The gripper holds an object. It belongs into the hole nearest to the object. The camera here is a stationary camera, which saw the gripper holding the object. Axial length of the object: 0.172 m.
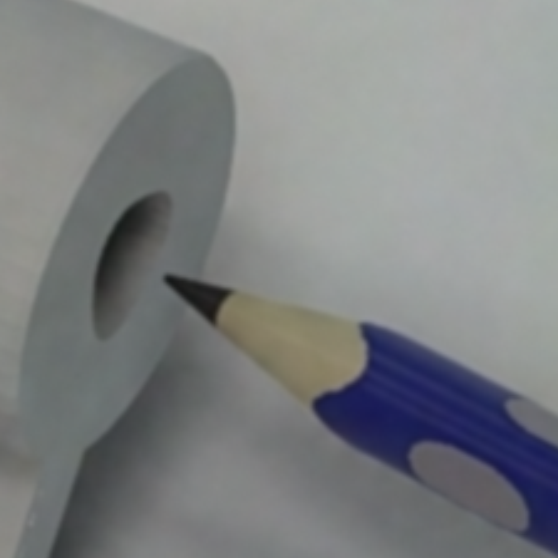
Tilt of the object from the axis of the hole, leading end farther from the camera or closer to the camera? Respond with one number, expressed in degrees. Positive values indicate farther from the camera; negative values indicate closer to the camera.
+8

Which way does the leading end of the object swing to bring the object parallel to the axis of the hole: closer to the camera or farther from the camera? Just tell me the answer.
Closer

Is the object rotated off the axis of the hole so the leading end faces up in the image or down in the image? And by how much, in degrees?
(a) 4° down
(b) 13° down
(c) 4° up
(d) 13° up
c

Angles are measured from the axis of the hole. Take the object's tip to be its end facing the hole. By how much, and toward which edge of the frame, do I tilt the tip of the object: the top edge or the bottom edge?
4° toward the bottom edge
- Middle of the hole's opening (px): x=129, y=261
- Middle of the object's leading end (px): x=165, y=277
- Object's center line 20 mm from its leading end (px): x=440, y=422
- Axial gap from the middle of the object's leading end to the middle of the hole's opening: 2.6 mm
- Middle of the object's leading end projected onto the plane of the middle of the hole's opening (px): x=126, y=261
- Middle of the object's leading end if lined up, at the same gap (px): x=168, y=277
